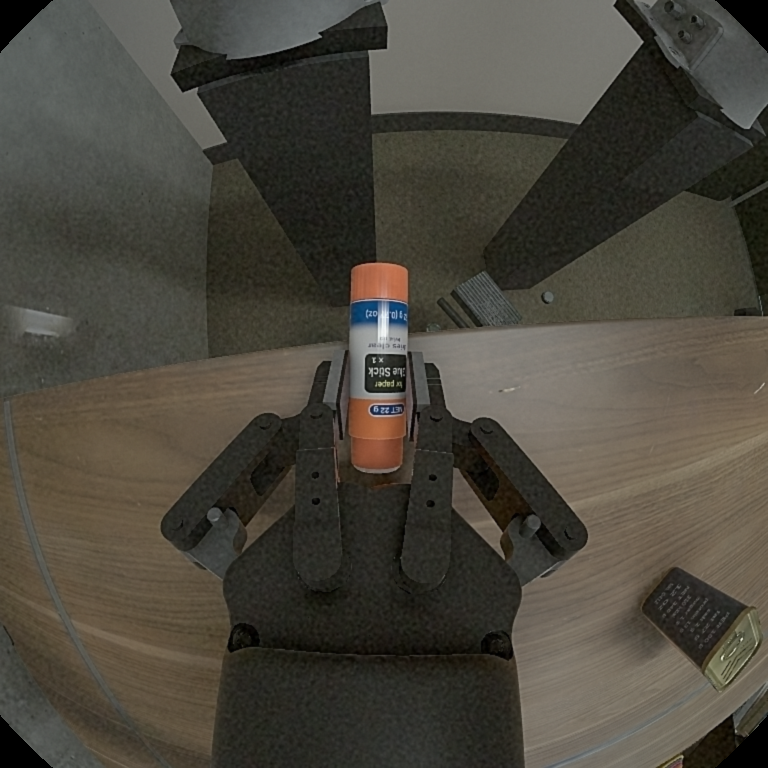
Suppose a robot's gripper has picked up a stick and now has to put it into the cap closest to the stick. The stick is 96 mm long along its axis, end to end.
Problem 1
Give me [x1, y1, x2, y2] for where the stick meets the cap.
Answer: [240, 260, 490, 510]
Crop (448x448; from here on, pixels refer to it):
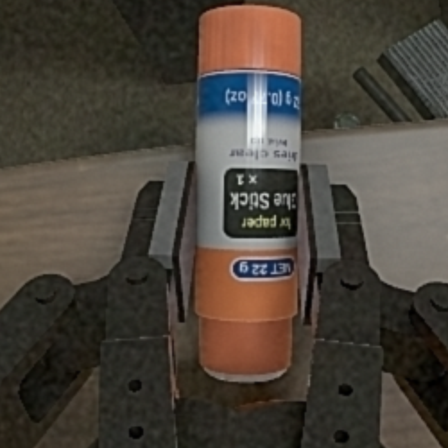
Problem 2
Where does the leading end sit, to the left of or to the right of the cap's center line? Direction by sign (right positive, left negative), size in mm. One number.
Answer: -0.4
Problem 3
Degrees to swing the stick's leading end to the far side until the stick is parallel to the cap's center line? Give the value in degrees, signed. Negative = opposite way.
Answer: -4
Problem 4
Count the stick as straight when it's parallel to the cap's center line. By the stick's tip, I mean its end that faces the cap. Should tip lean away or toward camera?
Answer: toward
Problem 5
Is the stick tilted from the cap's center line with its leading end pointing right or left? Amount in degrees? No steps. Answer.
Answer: Left, 11°
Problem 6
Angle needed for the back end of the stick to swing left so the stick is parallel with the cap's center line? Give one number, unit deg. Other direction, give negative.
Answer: +11
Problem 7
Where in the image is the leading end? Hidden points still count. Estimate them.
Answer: (245, 370)
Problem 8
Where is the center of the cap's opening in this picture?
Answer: (255, 415)
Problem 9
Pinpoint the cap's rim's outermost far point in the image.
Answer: (253, 403)
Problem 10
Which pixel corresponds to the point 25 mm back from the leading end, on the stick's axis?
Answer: (246, 280)
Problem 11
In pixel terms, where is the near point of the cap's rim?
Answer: (258, 430)
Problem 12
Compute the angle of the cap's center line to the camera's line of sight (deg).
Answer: 73°
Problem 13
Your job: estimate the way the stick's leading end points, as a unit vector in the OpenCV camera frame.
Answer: [-0.01, 1.00, 0.05]
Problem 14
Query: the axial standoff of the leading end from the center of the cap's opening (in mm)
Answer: 13.4 mm
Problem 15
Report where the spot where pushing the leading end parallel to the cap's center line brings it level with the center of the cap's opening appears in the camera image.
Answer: (254, 416)
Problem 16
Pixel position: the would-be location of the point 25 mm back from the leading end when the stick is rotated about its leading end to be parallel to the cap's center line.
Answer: (227, 281)
